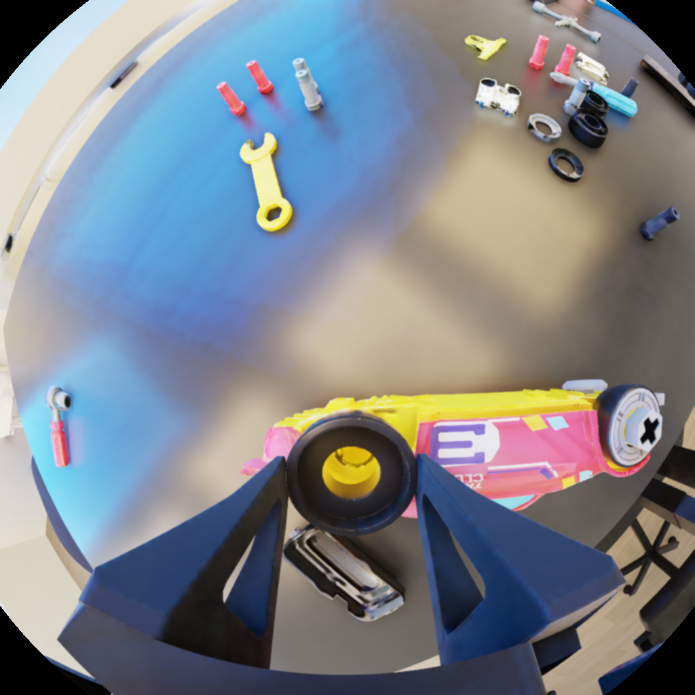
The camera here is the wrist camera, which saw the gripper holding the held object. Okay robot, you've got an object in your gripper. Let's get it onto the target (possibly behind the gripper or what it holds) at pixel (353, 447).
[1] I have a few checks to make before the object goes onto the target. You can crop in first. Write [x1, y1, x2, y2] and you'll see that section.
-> [240, 360, 430, 550]
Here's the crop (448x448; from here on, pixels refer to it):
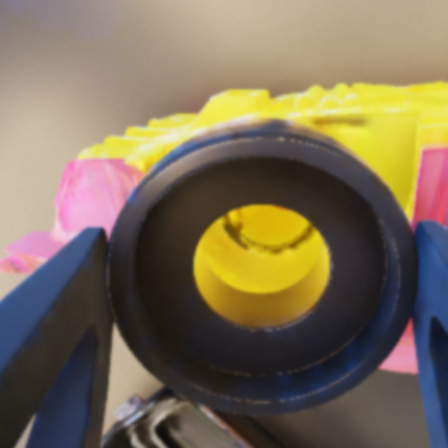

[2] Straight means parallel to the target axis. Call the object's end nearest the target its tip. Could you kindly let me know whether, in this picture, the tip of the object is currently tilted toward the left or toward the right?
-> The tip is tilted toward the left.

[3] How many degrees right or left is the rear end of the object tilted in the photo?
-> 11° right.

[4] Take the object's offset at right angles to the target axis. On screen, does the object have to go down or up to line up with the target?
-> Up

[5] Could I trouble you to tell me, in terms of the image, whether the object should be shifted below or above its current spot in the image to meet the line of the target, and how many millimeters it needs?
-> Above, 5 mm

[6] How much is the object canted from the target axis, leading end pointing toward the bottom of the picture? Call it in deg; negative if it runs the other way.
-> -1

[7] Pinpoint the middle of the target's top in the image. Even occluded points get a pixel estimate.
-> (268, 206)

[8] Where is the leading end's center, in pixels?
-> (261, 238)

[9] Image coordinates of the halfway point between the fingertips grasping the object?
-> (261, 258)

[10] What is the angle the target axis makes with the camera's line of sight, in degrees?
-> 18

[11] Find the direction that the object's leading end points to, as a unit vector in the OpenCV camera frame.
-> [0.01, 0.05, 1.00]

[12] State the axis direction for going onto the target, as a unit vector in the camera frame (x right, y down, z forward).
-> [0.20, 0.07, 0.98]

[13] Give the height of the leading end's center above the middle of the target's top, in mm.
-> 5

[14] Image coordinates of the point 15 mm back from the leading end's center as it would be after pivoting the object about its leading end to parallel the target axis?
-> (243, 265)

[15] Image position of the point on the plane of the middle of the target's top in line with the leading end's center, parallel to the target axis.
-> (266, 230)
